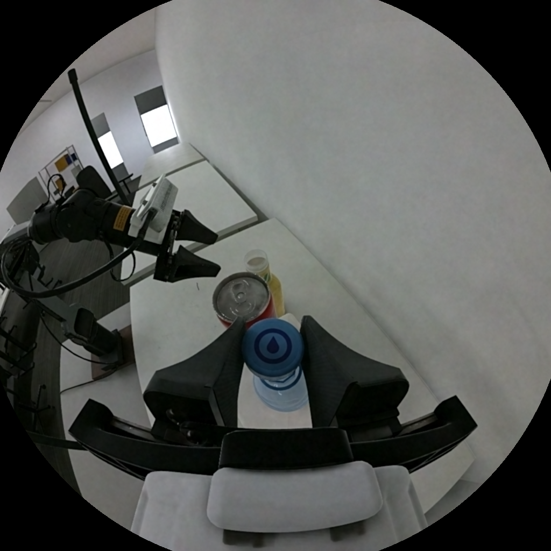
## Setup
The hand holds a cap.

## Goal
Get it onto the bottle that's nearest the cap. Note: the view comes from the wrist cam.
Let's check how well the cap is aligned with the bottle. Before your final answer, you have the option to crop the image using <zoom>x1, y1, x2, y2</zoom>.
<zoom>220, 310, 320, 410</zoom>
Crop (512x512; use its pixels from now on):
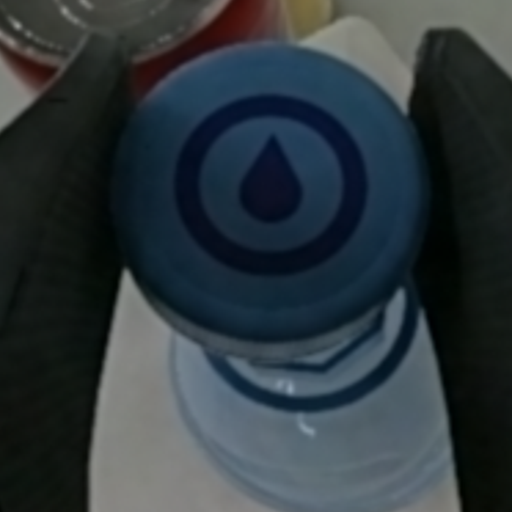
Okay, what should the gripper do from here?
Swing the cap's upper end 8° left, pivoting on its lower end. Then slide it straight on.
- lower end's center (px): [267, 218]
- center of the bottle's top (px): [297, 285]
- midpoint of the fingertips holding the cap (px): [268, 122]
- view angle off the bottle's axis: 14°
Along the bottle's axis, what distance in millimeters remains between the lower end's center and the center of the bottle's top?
Hard to tell from nearly end-on: roughly 29 to 44 mm. A look from the side would settle it.
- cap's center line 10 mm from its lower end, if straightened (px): [255, 189]
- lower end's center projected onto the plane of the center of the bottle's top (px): [295, 283]
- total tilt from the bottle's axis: 8°
